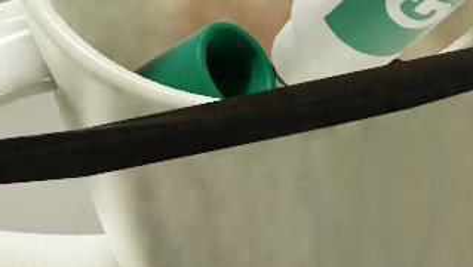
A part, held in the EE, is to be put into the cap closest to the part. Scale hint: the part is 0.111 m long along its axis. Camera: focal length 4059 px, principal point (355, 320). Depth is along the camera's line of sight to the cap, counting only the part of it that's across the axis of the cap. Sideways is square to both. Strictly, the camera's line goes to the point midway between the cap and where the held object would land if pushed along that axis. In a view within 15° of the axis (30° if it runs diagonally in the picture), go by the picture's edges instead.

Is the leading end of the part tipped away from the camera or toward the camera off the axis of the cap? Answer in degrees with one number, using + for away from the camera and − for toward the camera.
17

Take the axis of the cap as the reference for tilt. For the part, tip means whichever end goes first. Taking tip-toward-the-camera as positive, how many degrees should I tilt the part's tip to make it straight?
17 degrees

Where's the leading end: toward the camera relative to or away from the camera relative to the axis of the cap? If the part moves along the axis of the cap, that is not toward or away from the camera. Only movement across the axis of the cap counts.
away

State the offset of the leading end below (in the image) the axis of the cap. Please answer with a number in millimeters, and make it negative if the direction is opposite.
5

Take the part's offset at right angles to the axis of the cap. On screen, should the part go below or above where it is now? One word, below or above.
above

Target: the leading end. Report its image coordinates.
(284, 76)

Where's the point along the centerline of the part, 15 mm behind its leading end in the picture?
(325, 40)

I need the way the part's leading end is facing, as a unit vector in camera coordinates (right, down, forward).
[-0.42, 0.31, 0.85]

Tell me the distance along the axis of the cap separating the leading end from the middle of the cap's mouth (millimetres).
3

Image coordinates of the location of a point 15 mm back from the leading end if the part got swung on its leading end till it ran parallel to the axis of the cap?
(348, 35)

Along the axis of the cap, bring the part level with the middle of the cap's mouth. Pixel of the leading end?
(270, 85)
